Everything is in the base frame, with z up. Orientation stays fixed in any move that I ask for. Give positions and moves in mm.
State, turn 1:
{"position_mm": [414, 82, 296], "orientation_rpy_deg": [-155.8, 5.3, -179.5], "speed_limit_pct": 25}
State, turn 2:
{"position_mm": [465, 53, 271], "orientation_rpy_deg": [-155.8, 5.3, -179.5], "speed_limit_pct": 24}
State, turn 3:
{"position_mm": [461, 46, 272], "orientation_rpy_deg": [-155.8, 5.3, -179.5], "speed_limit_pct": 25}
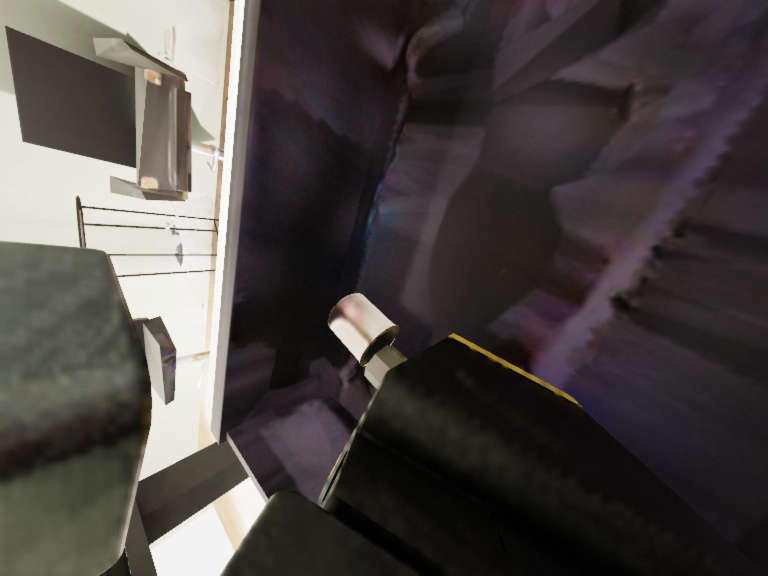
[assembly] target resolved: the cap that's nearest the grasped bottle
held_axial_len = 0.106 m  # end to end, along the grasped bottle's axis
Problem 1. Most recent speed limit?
25%

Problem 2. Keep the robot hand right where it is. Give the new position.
[461, 46, 272]

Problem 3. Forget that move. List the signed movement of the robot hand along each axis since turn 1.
[47, -36, -24]
